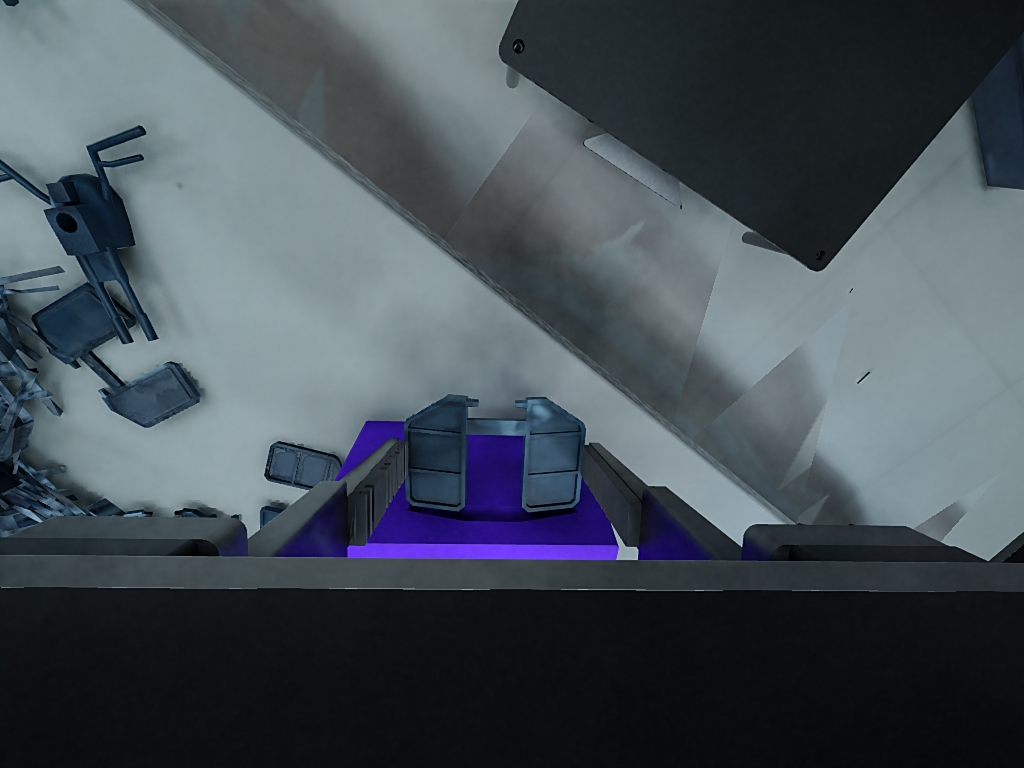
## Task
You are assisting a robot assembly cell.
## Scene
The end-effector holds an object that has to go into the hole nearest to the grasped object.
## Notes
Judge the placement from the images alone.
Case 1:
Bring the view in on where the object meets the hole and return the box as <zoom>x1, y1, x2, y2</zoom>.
<zoom>360, 300, 650, 590</zoom>
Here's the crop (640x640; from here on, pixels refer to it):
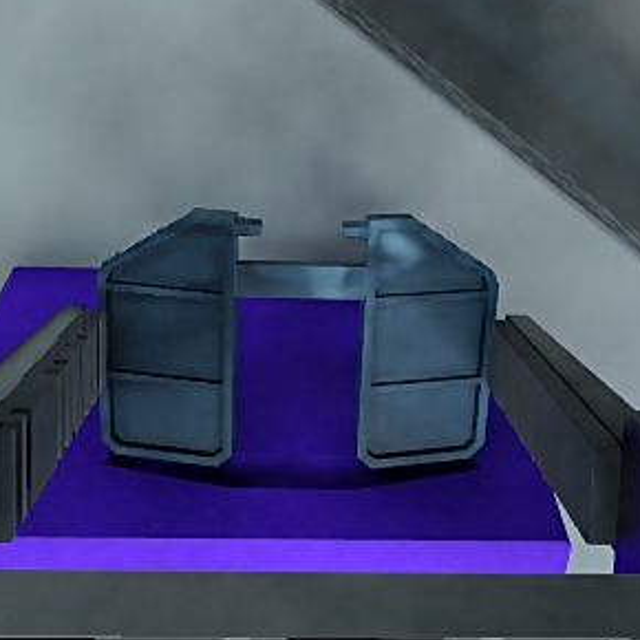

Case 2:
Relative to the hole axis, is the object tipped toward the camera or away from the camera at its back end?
away

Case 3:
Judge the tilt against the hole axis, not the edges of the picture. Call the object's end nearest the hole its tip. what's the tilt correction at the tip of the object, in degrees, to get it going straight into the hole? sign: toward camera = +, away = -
-10°

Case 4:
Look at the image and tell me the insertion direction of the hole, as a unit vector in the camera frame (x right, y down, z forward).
[-0.05, 0.90, 0.44]

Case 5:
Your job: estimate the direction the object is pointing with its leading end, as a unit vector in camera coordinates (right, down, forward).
[-0.04, 0.96, 0.27]

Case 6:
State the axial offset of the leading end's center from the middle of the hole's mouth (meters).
0.0053 m

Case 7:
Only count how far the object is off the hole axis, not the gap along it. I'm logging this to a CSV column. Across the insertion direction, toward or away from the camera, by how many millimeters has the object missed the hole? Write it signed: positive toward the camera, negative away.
2.5

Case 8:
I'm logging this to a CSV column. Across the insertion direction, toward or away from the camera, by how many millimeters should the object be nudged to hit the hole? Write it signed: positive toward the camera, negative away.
-2.5

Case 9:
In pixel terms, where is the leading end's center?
[294, 457]

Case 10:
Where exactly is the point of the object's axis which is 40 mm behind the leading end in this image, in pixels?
[301, 232]

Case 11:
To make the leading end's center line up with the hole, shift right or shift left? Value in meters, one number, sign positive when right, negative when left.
0.0001

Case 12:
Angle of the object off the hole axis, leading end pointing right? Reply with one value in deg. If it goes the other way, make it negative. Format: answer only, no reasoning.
0

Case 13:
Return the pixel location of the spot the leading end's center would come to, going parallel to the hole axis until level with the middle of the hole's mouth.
[293, 481]

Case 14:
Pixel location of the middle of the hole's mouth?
[294, 470]

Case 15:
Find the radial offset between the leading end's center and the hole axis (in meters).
0.0025 m
